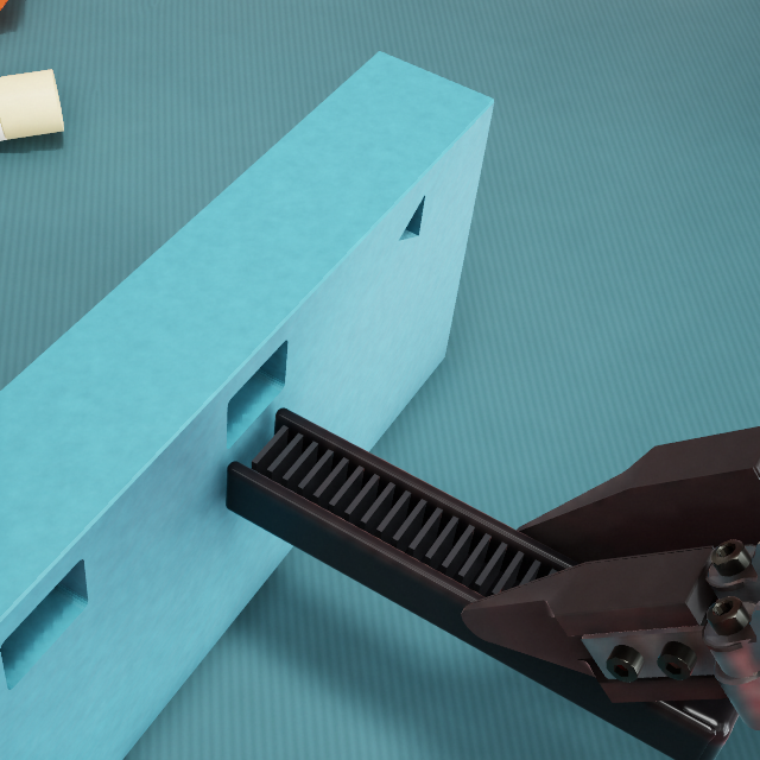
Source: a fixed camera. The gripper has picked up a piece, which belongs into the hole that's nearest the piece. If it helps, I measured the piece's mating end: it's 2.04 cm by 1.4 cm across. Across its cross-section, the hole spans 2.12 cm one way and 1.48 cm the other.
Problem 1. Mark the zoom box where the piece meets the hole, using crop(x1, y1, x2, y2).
crop(140, 230, 560, 650)
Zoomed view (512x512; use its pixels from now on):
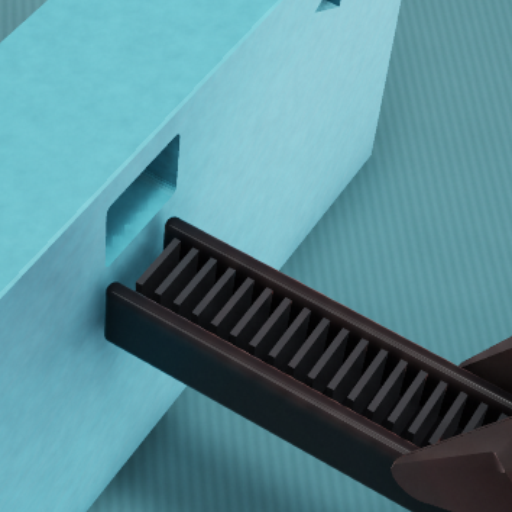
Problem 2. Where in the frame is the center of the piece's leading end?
(136, 275)
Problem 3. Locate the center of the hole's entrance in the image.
(142, 200)
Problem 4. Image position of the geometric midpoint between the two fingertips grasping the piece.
(421, 425)
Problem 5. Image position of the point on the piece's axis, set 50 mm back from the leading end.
(397, 418)
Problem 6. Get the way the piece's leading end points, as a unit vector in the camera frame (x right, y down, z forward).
[-0.86, -0.44, 0.27]
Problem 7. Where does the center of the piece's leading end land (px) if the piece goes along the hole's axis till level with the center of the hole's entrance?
(128, 270)
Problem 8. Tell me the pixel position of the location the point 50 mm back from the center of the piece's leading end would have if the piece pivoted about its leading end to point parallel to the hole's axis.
(398, 415)
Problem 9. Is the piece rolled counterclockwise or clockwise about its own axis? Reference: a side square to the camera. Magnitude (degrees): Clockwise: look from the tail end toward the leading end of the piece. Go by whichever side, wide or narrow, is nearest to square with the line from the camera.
clockwise, 34.8°
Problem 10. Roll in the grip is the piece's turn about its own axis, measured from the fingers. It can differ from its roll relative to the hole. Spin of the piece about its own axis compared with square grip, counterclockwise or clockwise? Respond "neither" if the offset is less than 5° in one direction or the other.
neither
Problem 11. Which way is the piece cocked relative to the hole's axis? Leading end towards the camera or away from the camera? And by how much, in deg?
towards, 0.4°
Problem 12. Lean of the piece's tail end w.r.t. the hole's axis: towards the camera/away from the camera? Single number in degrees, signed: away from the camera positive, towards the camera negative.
0.4
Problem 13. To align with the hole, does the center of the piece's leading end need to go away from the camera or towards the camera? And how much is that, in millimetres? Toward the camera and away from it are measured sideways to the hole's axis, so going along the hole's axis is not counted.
towards, 9.5 mm
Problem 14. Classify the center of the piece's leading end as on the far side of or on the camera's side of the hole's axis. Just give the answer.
far side
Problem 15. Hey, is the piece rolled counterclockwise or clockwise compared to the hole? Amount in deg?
clockwise, 0.1°
